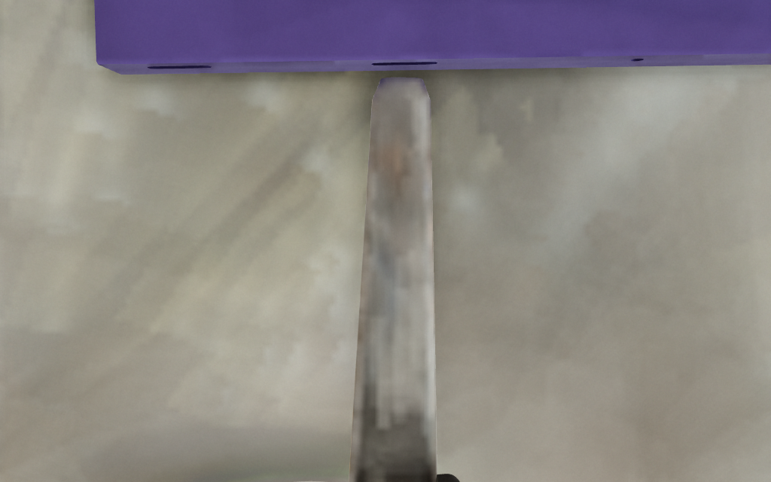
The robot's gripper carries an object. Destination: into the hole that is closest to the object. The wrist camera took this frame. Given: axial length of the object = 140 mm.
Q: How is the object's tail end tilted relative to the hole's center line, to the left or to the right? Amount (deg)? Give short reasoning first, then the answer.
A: Leading end at [401, 78]
50 mm back along its center line: [395, 347]
If it were straight, that would be at [402, 341]
The difference has a component of 6.6 px to the left
At about 5.38 px/mm, that's 6.6 / 5.38 = 1.2 mm
Its tail end leans asin(1.2 / 50) = 1° that way, so its leading end points to the right
Final answer: 1° left

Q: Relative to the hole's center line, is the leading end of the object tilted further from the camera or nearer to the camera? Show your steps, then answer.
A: If it were straight, the object would be seen about 79° from end-on
It's seen about 69° from end-on
Its tail end leans 79 - 69 = 10° nearer to the camera, so its leading end points further from the camera
Final answer: Further

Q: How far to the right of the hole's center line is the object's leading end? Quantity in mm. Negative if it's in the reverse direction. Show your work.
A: Leading end at [401, 78], hole at [404, 63]
Gap along the axis ≈ 2.4 mm
Pushed straight in, it lands at [401, 65]
Its miss has a component of 2.7 px to the left
Scale that way ≈ 5.35 px/mm
Offset = 2.7 / 5.35 = 0.5 mm
Final answer: -0.5

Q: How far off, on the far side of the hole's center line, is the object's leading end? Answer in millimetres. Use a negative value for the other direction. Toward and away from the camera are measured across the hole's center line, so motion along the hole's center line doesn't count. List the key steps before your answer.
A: Leading end at [401, 78], hole at [404, 63]
Gap along the axis ≈ 2.4 mm
Pushed straight in, it lands at [401, 65]
Its miss has a component of 1.9 px further from the camera
Scale that way ≈ 1.15 px/mm
Offset = 1.9 / 1.15 = 1.7 mm
Final answer: 1.7
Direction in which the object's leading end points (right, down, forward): [0.02, -0.99, 0.13]
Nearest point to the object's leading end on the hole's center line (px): [404, 76]
